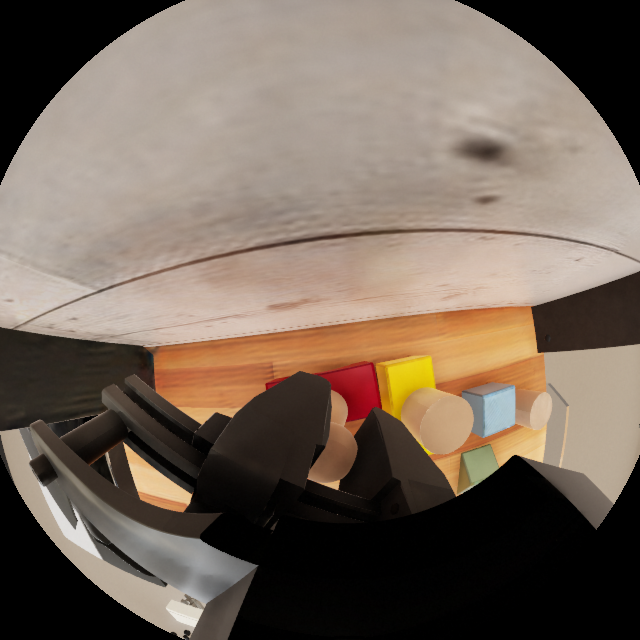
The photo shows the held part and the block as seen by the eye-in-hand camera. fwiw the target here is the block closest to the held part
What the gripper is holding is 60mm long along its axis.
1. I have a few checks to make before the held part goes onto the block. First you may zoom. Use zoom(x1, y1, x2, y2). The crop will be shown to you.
zoom(220, 280, 420, 480)
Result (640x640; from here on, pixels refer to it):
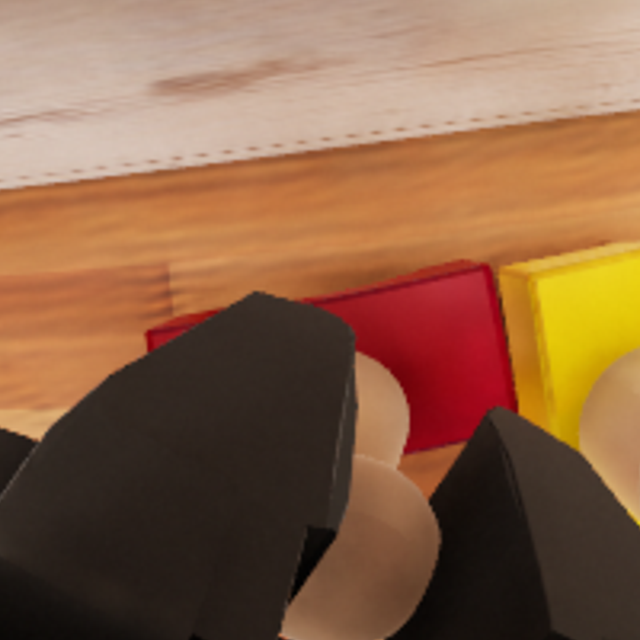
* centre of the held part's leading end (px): (333, 421)
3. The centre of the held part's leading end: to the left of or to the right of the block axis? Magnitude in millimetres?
0.2 mm right
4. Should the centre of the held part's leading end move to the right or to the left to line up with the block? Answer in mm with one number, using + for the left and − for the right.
0.2
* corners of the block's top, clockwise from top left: (141, 330), (491, 261), (523, 430), (178, 495)
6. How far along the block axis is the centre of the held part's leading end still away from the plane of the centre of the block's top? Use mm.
Unclear when looking along the axis: probably 2 to 16 mm. A look from the side would settle it.
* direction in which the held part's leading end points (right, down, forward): [0.01, 0.12, 0.99]
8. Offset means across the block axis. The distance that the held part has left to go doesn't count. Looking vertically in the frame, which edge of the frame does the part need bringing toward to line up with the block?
The top edge
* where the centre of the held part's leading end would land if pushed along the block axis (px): (334, 413)
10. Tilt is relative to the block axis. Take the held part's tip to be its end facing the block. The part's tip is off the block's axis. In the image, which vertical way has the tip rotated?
Up
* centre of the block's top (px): (332, 386)
